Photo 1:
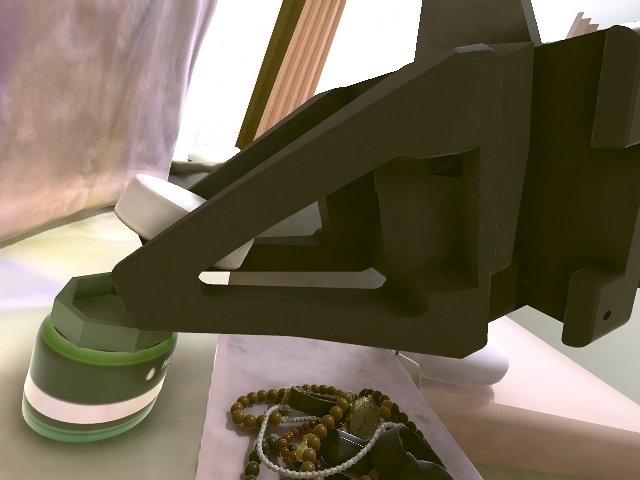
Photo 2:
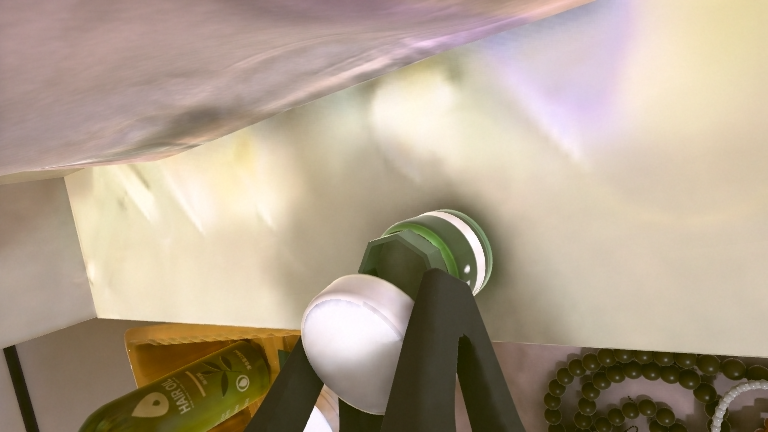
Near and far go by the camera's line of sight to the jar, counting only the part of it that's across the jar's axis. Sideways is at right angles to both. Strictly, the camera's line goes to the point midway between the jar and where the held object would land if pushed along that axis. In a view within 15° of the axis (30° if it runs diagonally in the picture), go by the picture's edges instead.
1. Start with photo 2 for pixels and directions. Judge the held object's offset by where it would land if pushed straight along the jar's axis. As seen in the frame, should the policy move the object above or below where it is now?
Above
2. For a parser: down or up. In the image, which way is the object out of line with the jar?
down
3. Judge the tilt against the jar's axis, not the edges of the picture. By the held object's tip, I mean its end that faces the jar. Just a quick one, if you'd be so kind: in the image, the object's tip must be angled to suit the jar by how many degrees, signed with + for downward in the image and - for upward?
+10°
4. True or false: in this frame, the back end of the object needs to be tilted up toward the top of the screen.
True
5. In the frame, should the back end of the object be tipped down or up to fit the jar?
up
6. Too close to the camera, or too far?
Too close.
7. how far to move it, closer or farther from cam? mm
farther, 1.5 mm
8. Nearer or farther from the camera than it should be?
nearer
